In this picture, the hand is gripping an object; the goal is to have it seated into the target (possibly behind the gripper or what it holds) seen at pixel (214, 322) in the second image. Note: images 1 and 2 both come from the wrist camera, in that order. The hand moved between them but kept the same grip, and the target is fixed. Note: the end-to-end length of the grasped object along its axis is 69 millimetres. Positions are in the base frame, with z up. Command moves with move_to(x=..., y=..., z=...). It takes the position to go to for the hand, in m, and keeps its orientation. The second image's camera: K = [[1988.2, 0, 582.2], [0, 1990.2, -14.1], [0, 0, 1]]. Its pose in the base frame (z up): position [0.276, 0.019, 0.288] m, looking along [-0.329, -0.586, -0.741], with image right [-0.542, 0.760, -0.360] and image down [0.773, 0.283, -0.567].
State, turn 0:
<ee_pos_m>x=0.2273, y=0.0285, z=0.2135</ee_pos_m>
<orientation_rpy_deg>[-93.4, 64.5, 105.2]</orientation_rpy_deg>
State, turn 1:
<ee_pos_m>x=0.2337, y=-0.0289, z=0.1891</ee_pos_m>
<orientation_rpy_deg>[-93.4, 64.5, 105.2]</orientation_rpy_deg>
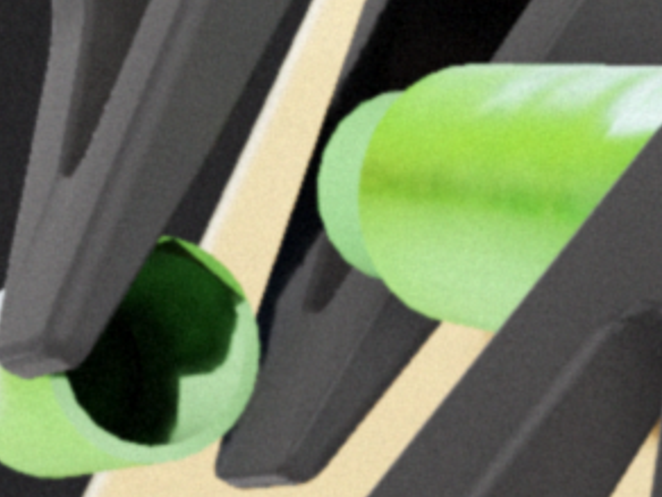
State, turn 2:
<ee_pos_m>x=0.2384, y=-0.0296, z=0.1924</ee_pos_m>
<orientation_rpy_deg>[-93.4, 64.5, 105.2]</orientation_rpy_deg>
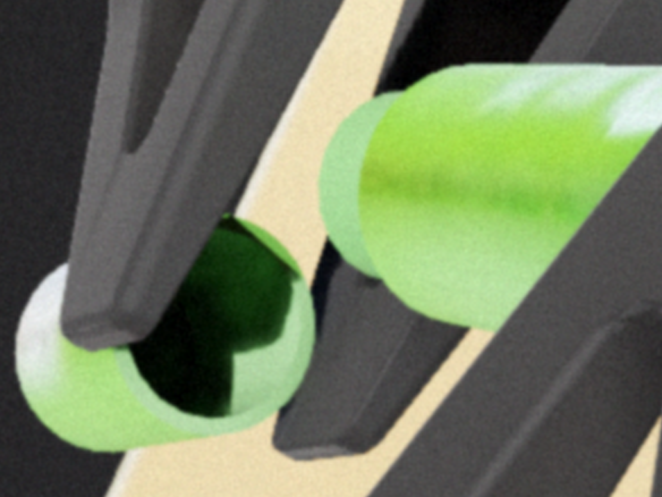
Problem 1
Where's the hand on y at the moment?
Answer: -0.0296 m
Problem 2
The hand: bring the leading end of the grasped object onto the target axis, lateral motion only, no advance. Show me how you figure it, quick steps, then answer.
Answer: Now at x=0.2384, y=-0.0296, z=0.1924
Move by x=0.0086, y=0.0021, z=0.0005
x: 0.2384 + 0.0086 = 0.2470
y: -0.0296 + 0.0021 = -0.0275
z: 0.1924 + 0.0005 = 0.1929
Final answer: move_to(x=0.2470, y=-0.0275, z=0.1929)
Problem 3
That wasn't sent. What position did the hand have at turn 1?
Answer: x=0.2337, y=-0.0289, z=0.1891
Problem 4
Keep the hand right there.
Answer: move_to(x=0.2384, y=-0.0296, z=0.1924)
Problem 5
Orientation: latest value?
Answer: [-93.4, 64.5, 105.2]
